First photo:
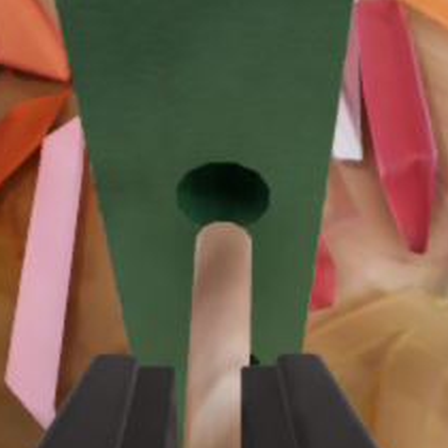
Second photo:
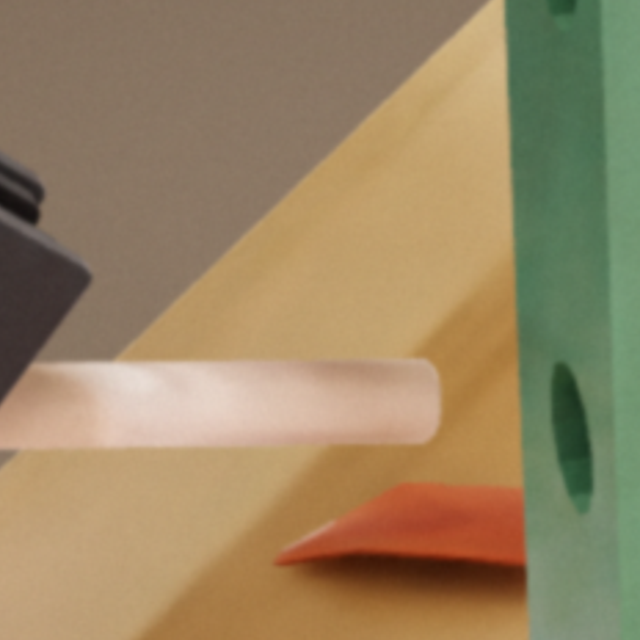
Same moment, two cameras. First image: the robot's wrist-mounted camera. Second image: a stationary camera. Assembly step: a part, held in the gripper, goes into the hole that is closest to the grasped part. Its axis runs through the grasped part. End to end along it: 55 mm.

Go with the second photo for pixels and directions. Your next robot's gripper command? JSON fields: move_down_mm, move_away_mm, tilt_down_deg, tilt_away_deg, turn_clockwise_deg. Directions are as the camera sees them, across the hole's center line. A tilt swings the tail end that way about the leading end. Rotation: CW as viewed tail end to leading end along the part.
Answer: {"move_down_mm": 4.7, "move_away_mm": 2.8, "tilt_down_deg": 8, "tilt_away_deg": 3, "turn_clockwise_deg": 0}
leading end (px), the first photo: (224, 239)
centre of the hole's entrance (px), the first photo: (223, 197)
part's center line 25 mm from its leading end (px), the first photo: (217, 401)
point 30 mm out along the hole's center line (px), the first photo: (221, 390)
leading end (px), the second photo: (432, 400)
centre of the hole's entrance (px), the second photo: (571, 437)
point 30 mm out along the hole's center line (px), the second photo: (218, 493)
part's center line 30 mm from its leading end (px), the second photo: (73, 405)
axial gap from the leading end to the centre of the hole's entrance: 12 mm
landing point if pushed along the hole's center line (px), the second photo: (570, 379)
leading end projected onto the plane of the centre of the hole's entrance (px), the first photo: (224, 167)
